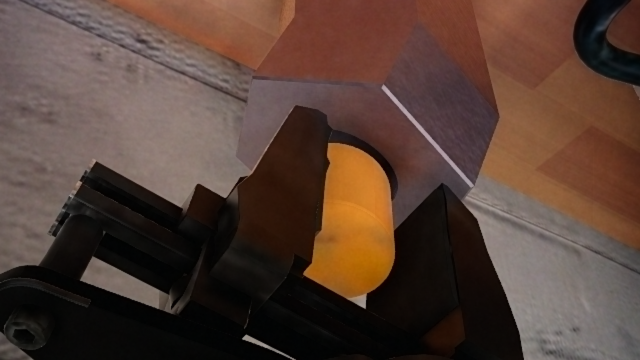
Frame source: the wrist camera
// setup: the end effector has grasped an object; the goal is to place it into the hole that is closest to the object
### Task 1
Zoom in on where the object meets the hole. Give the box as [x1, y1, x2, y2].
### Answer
[240, 90, 440, 290]
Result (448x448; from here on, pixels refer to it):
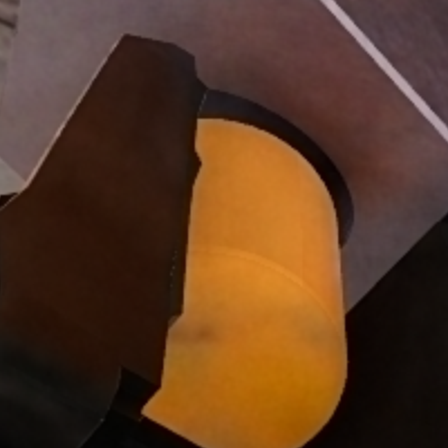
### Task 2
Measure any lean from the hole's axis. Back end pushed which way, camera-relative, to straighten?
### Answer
Away from the camera.
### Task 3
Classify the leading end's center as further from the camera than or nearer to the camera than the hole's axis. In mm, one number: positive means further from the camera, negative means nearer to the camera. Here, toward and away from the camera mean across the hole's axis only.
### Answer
0.4
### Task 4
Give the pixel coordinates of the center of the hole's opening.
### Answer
(231, 181)
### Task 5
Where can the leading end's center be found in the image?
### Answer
(208, 223)
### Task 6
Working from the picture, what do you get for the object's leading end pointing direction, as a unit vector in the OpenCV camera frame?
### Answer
[0.04, -0.55, 0.84]
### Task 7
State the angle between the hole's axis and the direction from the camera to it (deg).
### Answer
53.5
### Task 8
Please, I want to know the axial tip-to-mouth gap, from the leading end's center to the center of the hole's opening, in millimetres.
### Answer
6.1
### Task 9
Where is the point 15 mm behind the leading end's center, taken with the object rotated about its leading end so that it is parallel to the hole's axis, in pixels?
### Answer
(151, 331)
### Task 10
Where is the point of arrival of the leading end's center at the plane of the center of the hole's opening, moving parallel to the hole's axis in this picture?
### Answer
(230, 182)
